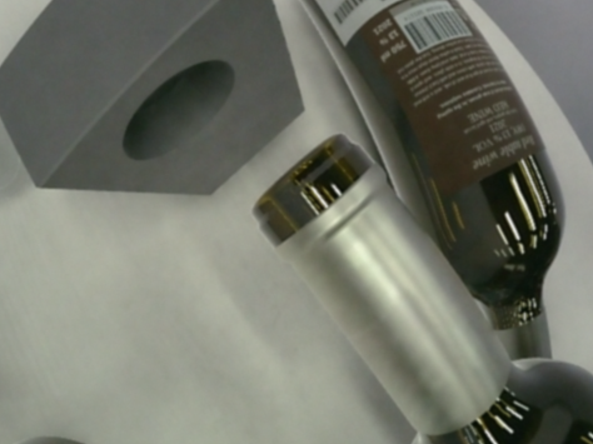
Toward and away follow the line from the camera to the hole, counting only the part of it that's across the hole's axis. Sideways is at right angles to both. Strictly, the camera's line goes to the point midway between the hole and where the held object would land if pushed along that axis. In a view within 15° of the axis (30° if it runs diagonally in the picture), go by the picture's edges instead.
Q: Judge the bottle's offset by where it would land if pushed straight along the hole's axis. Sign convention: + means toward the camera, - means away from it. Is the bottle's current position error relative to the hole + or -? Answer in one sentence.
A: The error is -.
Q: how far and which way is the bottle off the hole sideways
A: 10.5 mm right
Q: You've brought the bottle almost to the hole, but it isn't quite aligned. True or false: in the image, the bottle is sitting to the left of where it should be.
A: False
